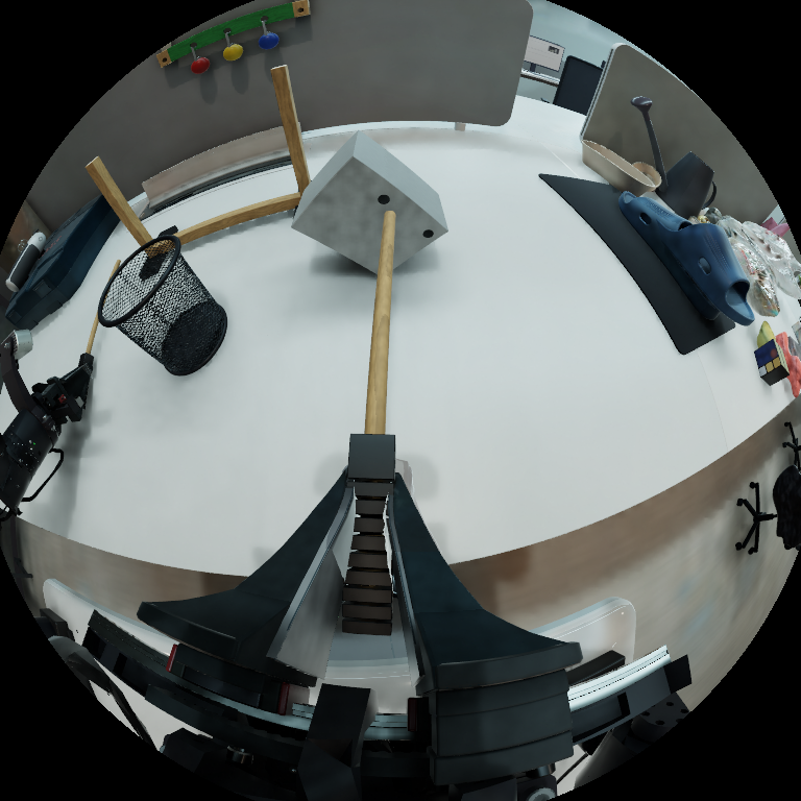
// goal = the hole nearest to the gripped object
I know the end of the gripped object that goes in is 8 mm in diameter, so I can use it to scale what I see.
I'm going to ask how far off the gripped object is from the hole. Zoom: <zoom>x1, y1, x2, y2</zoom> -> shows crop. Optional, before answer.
<zoom>330, 160, 440, 270</zoom>
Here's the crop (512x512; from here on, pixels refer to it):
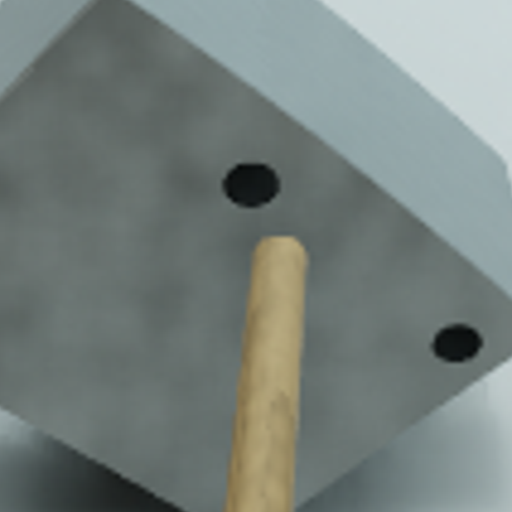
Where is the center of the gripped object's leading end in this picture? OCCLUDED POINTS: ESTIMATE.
(280, 254)
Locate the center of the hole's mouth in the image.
(251, 185)
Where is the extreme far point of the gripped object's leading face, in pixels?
(280, 276)
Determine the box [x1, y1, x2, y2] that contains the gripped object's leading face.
[253, 232, 307, 276]
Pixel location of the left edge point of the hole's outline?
(223, 186)
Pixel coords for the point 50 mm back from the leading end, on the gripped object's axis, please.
(263, 449)
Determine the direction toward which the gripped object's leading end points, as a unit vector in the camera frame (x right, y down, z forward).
[0.02, -0.91, 0.41]
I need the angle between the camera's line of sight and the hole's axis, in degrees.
31°
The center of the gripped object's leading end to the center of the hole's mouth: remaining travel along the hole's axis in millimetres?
17.2 mm
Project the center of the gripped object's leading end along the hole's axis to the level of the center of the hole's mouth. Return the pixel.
(277, 197)
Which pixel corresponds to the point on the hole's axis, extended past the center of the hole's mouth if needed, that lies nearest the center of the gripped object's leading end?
(252, 241)
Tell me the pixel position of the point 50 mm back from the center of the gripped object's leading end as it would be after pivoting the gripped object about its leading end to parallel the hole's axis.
(289, 472)
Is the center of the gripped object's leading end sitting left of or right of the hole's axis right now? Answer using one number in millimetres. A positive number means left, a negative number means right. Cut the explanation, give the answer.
-4.0
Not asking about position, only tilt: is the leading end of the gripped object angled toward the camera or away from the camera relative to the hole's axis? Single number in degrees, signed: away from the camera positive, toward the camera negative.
5
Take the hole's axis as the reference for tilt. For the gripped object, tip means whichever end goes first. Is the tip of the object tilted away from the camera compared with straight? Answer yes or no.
yes
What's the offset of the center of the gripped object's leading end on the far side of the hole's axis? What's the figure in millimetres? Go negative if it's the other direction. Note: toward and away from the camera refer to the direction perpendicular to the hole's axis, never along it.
2.6
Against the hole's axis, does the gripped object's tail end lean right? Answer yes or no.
No
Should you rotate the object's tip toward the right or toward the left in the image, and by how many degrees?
Toward the left, 4°
